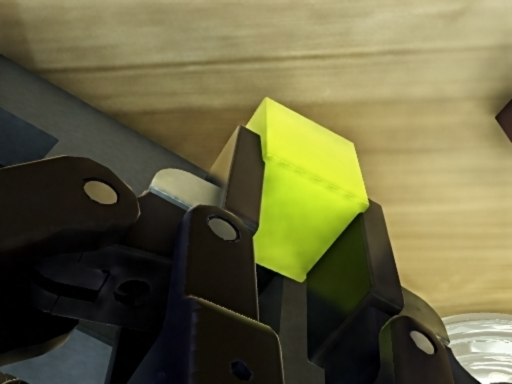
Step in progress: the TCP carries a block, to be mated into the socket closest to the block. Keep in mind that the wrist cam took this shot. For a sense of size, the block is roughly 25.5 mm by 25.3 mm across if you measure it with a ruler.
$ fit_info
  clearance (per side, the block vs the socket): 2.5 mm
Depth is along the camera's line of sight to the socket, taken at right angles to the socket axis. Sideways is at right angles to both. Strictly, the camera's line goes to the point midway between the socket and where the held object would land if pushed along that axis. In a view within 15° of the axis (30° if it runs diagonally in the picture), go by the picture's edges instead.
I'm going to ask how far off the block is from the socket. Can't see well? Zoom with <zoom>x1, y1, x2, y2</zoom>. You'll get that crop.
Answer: <zoom>60, 74, 370, 384</zoom>
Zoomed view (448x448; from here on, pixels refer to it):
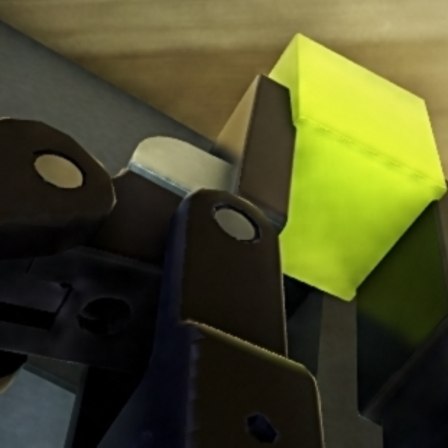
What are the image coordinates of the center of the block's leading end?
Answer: (281, 222)
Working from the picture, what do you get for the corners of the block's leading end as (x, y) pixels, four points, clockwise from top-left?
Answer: (219, 148), (340, 205), (349, 303), (209, 243)
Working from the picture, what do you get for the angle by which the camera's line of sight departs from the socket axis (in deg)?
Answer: 54
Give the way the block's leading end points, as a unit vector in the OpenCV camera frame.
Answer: [-0.51, 0.70, 0.51]
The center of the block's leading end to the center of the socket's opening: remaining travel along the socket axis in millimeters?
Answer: 14.8 mm
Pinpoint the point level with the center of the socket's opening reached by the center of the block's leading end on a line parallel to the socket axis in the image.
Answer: (238, 280)
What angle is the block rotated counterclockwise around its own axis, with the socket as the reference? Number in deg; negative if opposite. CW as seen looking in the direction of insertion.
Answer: 7
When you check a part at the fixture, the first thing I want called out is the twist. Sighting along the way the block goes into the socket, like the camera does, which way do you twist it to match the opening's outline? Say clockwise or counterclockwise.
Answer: clockwise
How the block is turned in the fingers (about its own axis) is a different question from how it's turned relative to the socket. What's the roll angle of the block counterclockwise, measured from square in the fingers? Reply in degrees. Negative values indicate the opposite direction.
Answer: 6
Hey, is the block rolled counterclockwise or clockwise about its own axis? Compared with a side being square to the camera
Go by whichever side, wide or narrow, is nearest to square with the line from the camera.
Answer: Counterclockwise
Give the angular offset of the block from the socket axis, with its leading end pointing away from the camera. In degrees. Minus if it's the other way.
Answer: 2
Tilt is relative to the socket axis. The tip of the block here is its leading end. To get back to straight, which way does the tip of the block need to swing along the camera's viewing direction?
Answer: Toward the camera
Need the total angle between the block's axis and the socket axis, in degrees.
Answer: 2
